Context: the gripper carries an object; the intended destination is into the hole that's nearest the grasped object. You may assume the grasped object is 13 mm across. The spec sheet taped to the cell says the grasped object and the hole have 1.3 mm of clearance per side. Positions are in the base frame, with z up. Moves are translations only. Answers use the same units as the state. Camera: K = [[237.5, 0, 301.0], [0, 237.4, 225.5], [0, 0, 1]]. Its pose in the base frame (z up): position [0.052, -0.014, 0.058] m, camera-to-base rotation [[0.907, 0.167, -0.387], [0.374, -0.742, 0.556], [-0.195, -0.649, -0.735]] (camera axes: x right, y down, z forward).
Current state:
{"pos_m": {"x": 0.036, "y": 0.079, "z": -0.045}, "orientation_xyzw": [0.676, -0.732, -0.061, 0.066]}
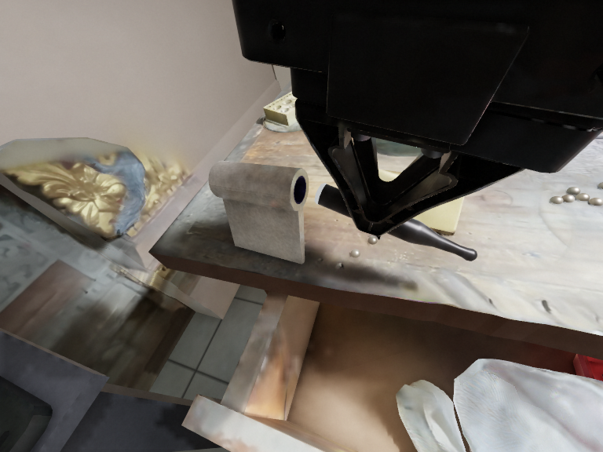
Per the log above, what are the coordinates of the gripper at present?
{"x": 0.036, "y": 0.079, "z": -0.045}
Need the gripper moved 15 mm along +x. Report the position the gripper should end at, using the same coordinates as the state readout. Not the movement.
{"x": 0.051, "y": 0.079, "z": -0.045}
